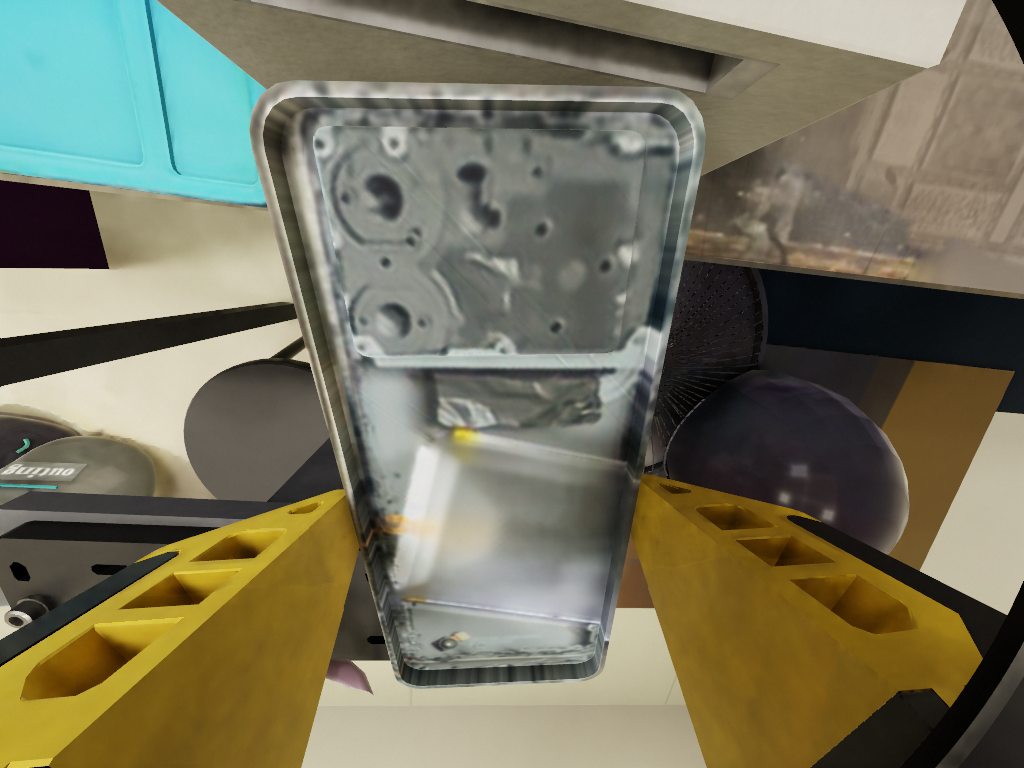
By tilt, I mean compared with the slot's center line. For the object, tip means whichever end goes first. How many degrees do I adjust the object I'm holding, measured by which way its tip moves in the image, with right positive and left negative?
8°

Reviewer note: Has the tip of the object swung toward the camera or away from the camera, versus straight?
The tip has swung 5° toward the camera.
